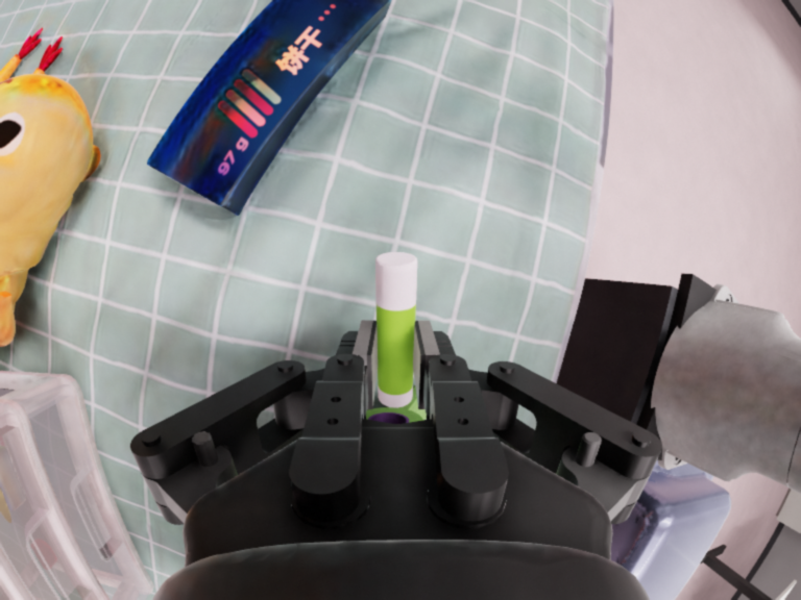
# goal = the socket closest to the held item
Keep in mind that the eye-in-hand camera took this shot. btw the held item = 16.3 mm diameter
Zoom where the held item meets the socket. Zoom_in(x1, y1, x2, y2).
zoom_in(330, 240, 530, 440)
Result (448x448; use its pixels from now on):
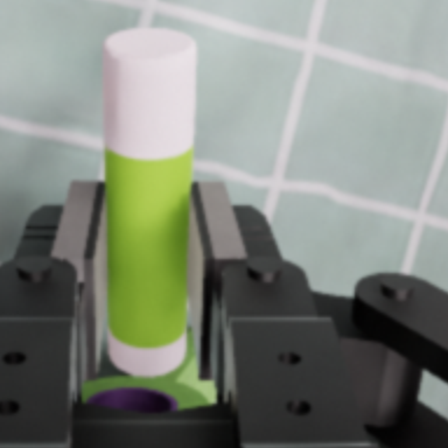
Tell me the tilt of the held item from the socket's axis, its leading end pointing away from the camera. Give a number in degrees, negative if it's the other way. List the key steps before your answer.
If it were straight, the held item would be seen about 69° from end-on
It's seen about 49° from end-on
Its tail end leans 69 - 49 = 20° towards the camera, so its leading end points away from the camera
So: 20
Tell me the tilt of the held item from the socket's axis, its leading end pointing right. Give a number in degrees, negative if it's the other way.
0
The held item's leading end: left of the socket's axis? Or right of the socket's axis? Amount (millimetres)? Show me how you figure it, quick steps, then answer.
Leading end at (147, 353), socket at (131, 405)
Gap along the axis ≈ 11.5 mm
Pushed straight in, it lands at (146, 402)
Its miss has a component of 15.5 px right
Scale that way ≈ 4.62 px/mm
Offset = 15.5 / 4.62 = 3.4 mm
So: right, 3.4 mm
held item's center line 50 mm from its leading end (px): (148, 143)
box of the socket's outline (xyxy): [90, 389, 171, 422]
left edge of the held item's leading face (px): (108, 353)
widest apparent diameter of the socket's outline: 81 px
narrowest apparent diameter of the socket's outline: 33 px
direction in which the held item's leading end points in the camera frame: [-0.01, 0.90, 0.44]
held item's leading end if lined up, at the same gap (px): (131, 355)
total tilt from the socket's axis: 20 degrees
